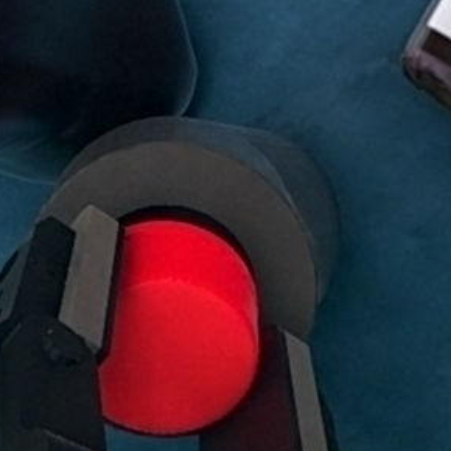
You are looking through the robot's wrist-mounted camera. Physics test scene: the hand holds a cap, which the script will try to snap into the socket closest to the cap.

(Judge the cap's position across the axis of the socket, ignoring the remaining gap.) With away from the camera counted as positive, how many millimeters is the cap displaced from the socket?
-2 mm
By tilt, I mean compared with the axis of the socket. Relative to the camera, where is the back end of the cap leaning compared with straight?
Away from the camera
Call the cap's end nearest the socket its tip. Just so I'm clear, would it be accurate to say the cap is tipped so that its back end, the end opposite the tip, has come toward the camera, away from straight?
No
